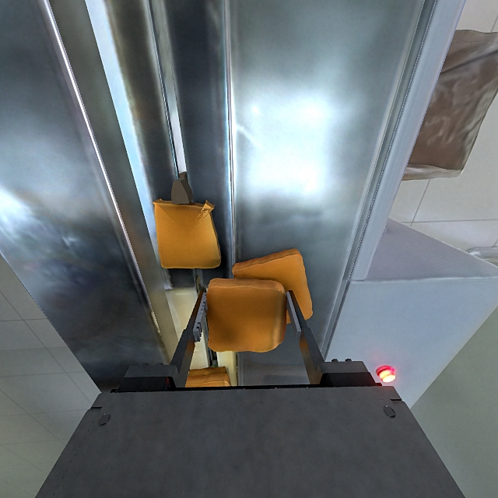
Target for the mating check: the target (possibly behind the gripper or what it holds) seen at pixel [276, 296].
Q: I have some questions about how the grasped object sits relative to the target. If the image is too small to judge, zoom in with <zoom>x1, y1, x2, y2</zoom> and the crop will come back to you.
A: <zoom>160, 150, 380, 370</zoom>
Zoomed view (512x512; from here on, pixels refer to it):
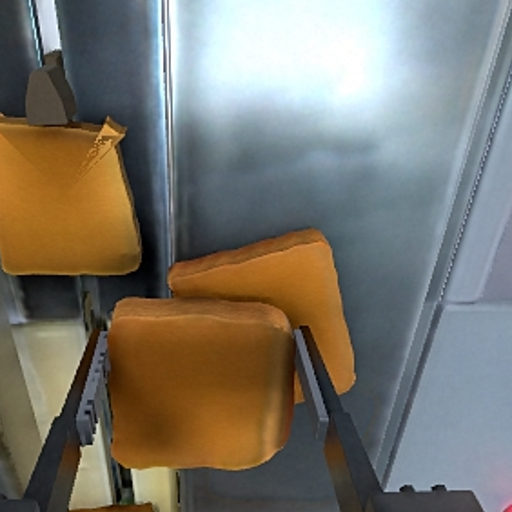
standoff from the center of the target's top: 5.0 mm
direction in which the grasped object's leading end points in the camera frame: [-0.02, -0.48, 0.88]
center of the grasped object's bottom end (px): [201, 378]
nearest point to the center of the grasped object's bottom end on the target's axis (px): [273, 349]
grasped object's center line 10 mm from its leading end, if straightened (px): [202, 396]
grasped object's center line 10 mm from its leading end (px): [202, 396]
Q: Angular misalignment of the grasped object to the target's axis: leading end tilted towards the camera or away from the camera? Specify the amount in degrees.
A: 0°
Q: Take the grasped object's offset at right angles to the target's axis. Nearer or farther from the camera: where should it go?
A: nearer
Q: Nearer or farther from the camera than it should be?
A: farther
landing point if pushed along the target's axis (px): [201, 369]
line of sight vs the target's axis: 44°
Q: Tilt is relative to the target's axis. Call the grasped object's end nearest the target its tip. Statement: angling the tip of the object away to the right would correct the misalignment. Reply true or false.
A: false
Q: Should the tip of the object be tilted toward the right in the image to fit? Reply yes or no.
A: no
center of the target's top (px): [271, 341]
